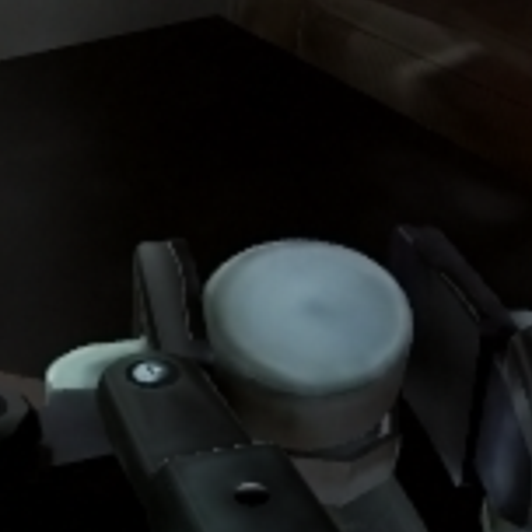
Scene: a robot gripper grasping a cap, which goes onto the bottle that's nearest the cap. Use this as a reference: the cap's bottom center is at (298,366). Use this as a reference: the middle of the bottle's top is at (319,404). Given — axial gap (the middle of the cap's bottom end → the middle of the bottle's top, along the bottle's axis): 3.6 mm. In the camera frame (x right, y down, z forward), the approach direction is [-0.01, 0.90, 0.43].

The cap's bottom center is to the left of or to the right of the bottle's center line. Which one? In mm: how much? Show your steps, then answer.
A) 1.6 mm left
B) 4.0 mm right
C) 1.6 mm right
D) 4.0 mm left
Bottom at (298,366), bottle at (319,404)
Gap along the axis ≈ 3.6 mm
Pushed straight on, it lands at (294,386)
Its miss has a component of 27.8 px to the left
Scale that way ≈ 7.01 px/mm
Offset = 27.8 / 7.01 = 4.0 mm
=> D
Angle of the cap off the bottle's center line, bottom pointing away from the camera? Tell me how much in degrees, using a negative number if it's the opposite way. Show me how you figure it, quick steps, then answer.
Bottom at (298,366)
10 mm back along its center line: (305,319)
If it were straight, that would be at (307,309)
The difference has a component of 8.6 px nearer to the camera
At about 4.24 px/mm, that's 8.6 / 4.24 = 2.0 mm
Its back end leans asin(2.0 / 10) = 12° that way, so its bottom points further from the camera
=> 12
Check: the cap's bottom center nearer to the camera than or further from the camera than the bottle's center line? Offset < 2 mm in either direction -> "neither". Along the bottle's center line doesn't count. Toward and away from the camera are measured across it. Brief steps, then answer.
Bottom at (298,366), bottle at (319,404)
Gap along the axis ≈ 3.6 mm
Pushed straight on, it lands at (294,386)
Its miss has a component of 14.3 px further from the camera
Scale that way ≈ 4.43 px/mm
Offset = 14.3 / 4.43 = 3.2 mm
=> Further
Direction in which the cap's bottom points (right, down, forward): [0.05, 0.80, 0.60]
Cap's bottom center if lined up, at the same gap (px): (323,385)
